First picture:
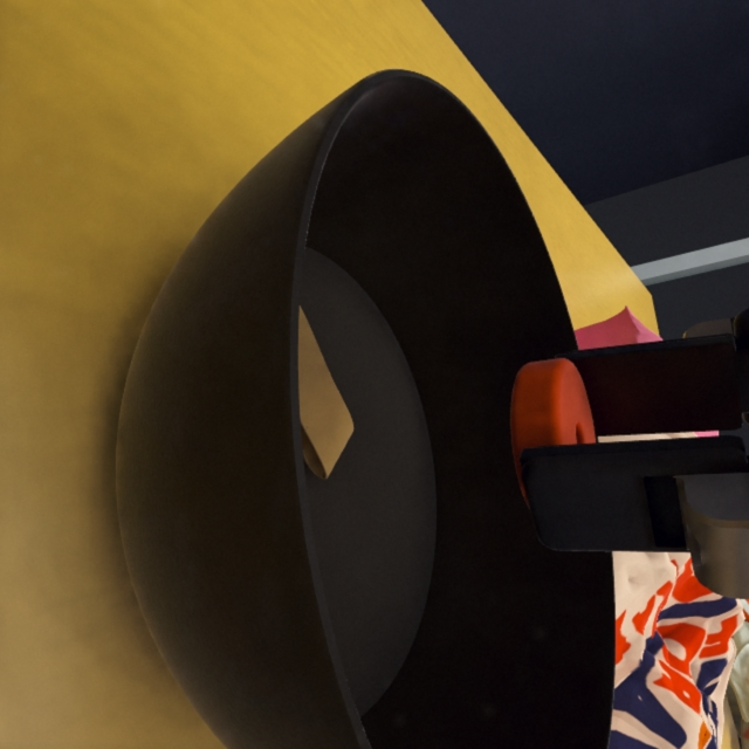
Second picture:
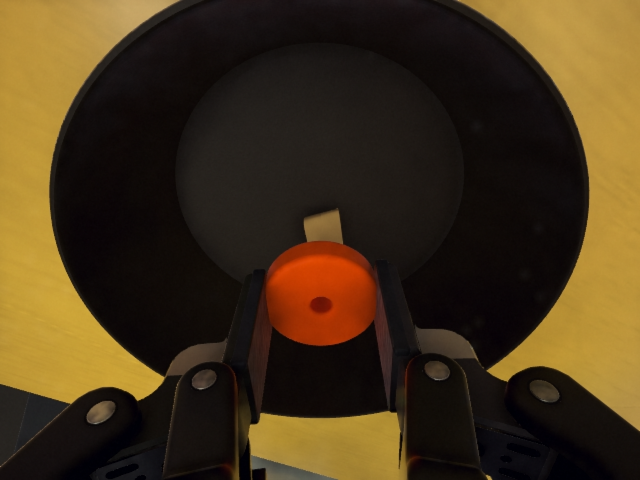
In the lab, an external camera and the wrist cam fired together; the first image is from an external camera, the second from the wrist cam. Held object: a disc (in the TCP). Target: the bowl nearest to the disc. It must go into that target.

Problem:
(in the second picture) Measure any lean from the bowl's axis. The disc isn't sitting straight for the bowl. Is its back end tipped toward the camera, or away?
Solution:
Toward
